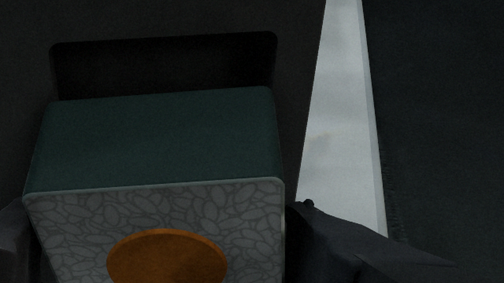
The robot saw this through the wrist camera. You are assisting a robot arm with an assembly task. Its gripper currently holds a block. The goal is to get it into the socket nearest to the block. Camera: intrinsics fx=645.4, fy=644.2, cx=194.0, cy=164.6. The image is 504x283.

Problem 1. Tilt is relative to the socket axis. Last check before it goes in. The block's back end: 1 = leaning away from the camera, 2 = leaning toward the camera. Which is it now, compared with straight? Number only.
1
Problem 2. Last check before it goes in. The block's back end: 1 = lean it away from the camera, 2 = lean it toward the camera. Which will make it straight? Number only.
2
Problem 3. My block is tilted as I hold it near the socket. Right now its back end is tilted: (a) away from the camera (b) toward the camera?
a
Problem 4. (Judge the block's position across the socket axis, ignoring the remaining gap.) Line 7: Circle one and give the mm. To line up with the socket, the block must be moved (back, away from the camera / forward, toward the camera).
Forward, toward the camera, 3.9 mm
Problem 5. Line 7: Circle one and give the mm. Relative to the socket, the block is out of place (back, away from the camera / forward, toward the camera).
Back, away from the camera, 3.9 mm
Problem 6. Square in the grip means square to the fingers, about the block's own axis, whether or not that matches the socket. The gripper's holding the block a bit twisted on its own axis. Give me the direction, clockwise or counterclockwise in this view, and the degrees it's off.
Counterclockwise, 12°
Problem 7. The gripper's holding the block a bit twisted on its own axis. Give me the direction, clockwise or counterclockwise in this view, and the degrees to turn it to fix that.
Clockwise, 12°
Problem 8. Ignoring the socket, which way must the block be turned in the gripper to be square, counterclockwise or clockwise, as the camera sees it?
It must be turned clockwise in the gripper.
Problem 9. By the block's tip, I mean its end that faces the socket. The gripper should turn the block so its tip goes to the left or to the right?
So the tip goes to the left.
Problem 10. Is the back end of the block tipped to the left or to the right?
left
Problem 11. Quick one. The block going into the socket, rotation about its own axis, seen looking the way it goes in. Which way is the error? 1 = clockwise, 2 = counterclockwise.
2
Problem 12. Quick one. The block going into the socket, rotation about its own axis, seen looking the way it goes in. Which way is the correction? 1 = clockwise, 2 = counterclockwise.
1
